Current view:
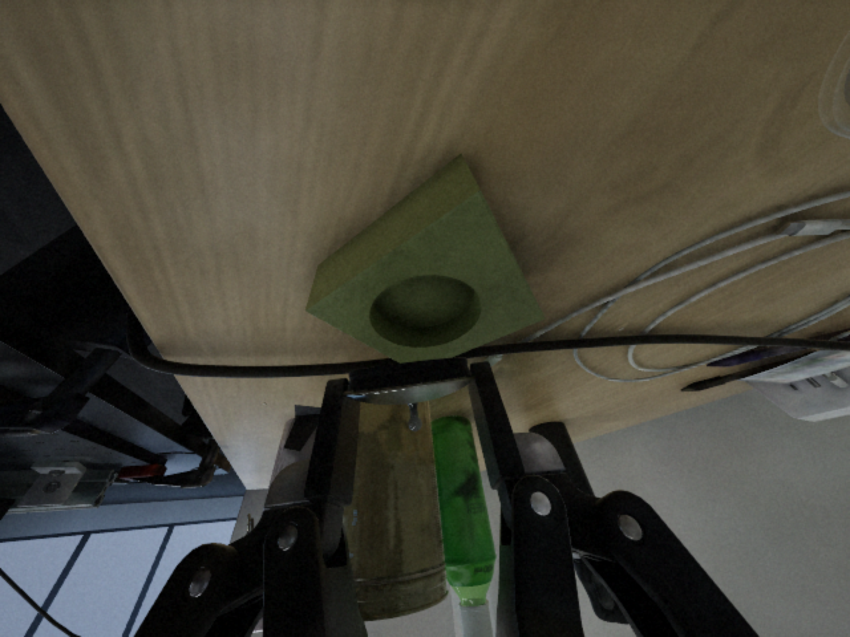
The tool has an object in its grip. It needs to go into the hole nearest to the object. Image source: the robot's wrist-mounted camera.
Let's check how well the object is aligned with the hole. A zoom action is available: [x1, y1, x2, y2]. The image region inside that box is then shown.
[250, 170, 590, 510]
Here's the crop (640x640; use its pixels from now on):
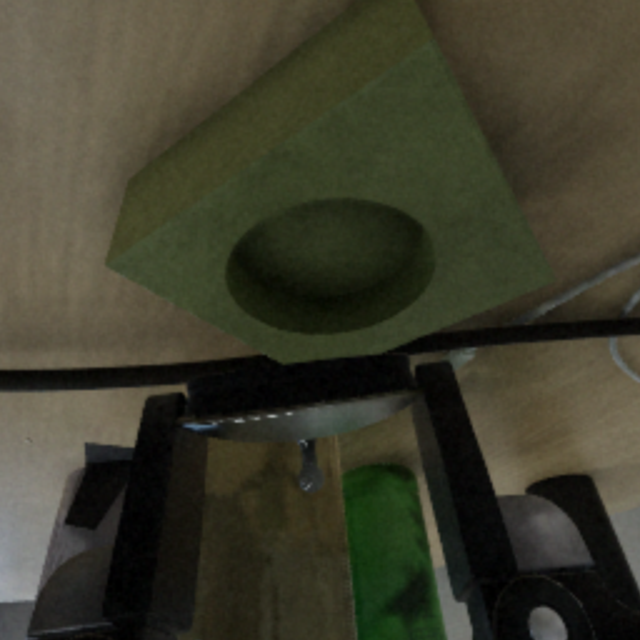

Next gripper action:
Tilt the object's back end 25.8° nearer to the camera, pivoting on its leading end. Move the object 9.4 mm to the right and 7.2 mm further from the camera. Then push it straight in.
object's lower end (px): [299, 368]
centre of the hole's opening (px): [332, 278]
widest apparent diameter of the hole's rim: 211 px
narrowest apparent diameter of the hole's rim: 135 px
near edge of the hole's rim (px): [328, 198]
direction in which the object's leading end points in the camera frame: [-0.12, -0.97, 0.22]
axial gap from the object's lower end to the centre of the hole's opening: 29.4 mm
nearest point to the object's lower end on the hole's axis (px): [344, 379]
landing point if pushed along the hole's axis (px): [293, 263]
